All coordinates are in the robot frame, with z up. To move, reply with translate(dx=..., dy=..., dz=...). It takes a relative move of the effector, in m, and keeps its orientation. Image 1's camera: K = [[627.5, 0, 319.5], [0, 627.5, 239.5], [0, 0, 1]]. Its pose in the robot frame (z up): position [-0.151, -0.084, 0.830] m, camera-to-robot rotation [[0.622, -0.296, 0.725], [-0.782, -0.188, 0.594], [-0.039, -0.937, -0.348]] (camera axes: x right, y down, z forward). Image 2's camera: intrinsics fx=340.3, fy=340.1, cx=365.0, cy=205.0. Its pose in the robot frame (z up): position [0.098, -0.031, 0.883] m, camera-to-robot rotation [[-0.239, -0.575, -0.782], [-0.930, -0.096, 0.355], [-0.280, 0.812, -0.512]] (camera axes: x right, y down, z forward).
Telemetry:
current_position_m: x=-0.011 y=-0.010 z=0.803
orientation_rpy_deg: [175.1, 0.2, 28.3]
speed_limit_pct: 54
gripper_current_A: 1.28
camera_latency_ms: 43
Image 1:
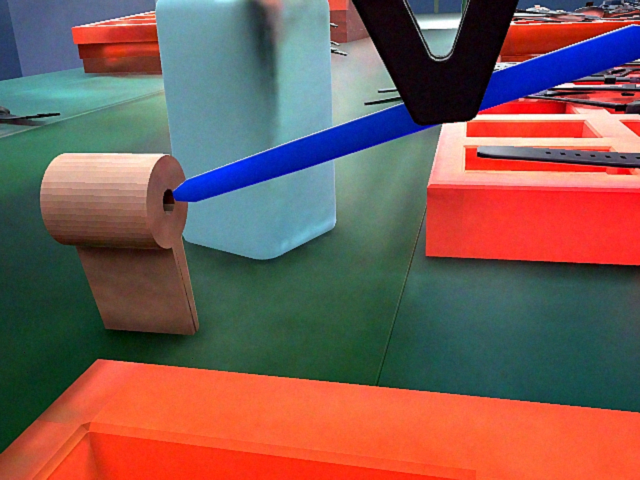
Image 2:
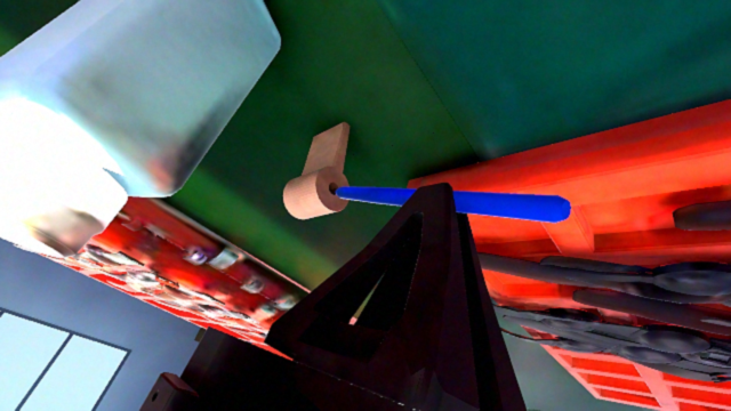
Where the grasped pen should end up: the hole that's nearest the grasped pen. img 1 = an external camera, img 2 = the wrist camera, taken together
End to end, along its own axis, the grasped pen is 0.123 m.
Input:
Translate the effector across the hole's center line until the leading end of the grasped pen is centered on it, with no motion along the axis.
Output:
translate(dx=0.001, dy=0.001, dz=-0.002)
